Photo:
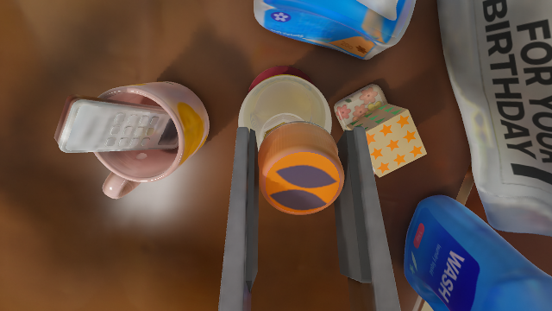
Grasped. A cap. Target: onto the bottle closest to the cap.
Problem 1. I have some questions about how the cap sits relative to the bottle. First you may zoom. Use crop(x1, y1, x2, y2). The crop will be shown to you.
crop(250, 100, 370, 220)
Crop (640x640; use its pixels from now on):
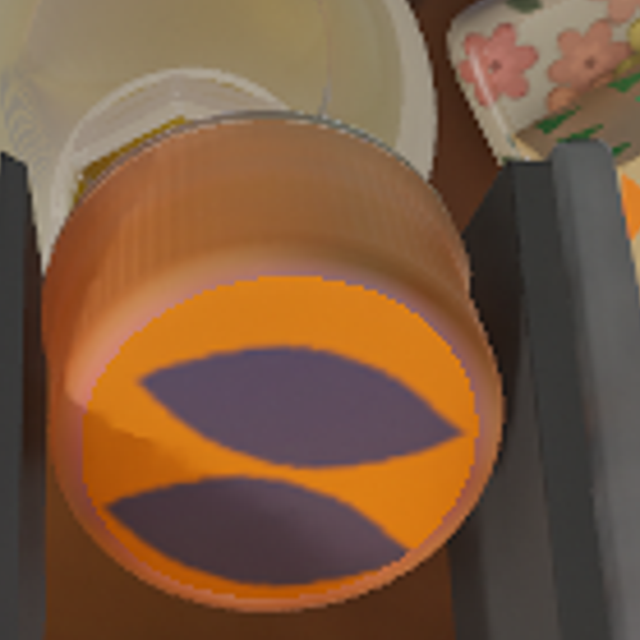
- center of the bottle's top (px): (192, 251)
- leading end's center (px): (253, 302)
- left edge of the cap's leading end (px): (46, 329)
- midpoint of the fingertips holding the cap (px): (254, 231)
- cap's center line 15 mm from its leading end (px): (271, 408)
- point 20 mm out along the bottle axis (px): (196, 323)
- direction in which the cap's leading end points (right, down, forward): [-0.01, -0.50, 0.87]
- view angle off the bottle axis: 17°
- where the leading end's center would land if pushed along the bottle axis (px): (242, 245)
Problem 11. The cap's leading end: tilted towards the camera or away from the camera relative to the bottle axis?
towards
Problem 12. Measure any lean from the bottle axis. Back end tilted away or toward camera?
away
